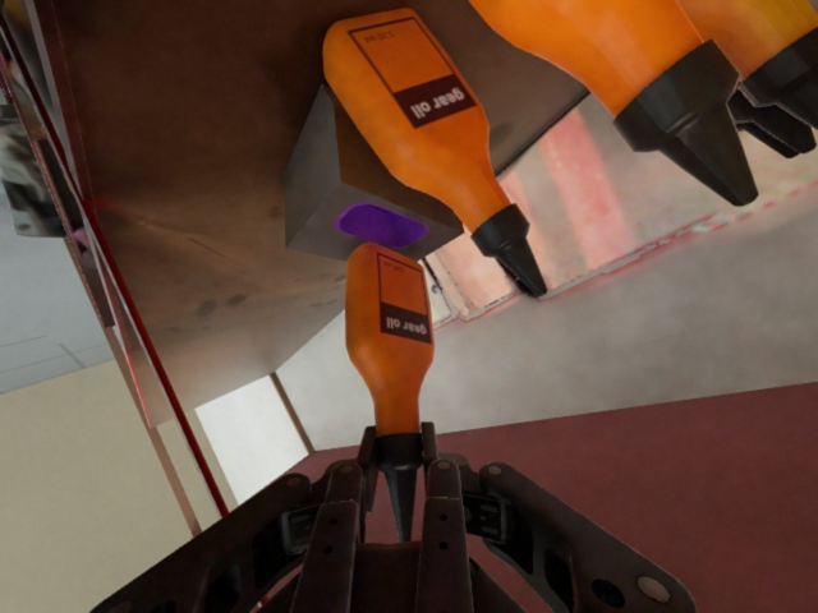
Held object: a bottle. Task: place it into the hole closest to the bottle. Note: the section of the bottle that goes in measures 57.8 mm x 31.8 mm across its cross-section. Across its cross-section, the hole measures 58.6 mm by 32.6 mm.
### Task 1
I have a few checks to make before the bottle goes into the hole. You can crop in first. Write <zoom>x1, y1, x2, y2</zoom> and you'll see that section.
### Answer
<zoom>160, 143, 630, 613</zoom>
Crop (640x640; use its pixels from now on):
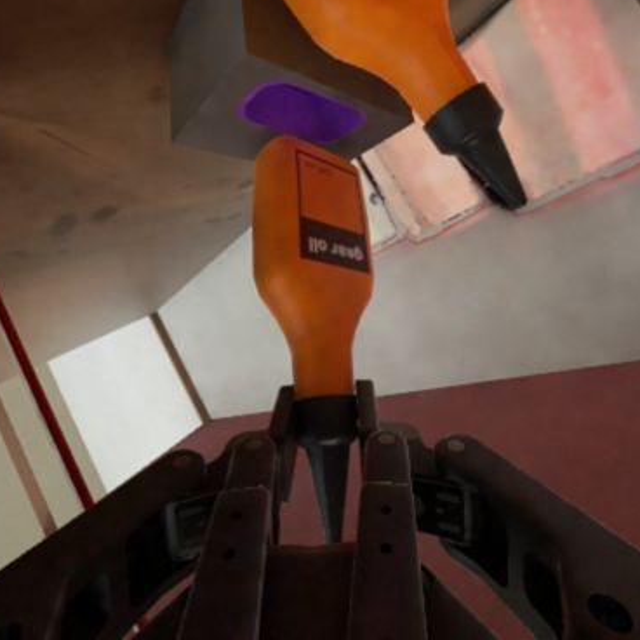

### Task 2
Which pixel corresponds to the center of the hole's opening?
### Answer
(305,116)

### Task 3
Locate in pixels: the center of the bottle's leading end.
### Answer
(309,163)

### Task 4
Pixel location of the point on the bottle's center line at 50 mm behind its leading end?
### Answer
(314,246)

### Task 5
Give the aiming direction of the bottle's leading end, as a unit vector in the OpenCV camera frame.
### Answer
[-0.09, -0.86, 0.50]

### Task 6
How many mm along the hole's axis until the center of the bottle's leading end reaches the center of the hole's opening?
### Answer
13.2 mm

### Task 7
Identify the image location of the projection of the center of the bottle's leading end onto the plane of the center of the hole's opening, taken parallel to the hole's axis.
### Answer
(306,141)

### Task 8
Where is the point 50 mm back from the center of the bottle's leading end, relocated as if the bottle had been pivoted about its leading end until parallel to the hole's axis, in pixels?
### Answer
(321,254)

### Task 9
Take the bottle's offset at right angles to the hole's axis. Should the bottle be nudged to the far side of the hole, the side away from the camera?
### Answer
No

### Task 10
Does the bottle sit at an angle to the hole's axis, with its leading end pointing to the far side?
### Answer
yes

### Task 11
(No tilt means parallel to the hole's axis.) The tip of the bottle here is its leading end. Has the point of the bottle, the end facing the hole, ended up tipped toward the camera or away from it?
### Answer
Away from it

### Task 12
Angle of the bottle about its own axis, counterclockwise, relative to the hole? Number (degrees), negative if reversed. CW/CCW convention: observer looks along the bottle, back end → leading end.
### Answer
1.5

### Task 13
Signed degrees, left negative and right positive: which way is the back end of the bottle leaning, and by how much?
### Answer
-2.9°

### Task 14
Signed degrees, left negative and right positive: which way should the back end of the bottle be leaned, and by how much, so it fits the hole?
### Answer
+2.9°

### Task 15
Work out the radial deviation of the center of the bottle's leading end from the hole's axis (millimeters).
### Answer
24.5 mm
